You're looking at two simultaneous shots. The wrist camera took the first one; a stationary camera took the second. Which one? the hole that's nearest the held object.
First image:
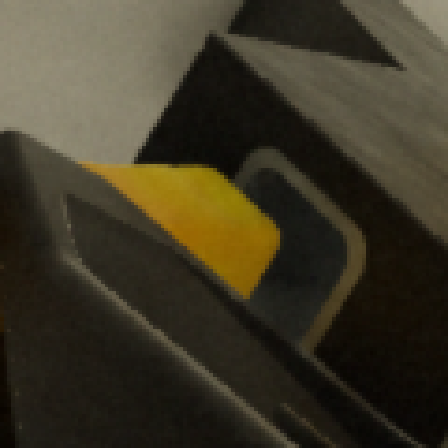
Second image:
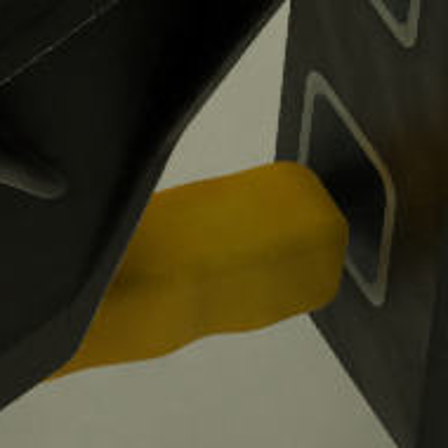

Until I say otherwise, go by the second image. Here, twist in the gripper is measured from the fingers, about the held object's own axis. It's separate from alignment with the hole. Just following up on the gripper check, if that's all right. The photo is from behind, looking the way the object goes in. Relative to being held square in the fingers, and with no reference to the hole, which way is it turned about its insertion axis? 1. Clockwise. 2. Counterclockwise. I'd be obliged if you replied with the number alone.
2
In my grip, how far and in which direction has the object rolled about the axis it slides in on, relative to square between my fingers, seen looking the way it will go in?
6° counterclockwise
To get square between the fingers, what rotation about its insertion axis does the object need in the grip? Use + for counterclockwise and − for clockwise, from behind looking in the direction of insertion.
-6°
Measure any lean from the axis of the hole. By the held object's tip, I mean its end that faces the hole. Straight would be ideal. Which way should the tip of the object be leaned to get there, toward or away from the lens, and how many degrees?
Toward the lens, 3°
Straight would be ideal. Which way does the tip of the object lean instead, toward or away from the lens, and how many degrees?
Away from the lens, 3°
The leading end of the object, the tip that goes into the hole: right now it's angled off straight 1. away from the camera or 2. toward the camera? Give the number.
1
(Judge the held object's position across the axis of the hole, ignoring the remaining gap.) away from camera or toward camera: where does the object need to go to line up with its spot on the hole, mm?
toward camera, 2.6 mm
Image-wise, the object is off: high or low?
Low
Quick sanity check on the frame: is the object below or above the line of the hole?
Below
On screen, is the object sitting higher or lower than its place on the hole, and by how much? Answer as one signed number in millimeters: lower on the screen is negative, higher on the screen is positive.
-3.4 mm
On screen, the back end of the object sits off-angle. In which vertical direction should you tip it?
Down
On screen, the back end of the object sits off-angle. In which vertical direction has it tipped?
Up
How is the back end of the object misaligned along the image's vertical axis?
Tilted up
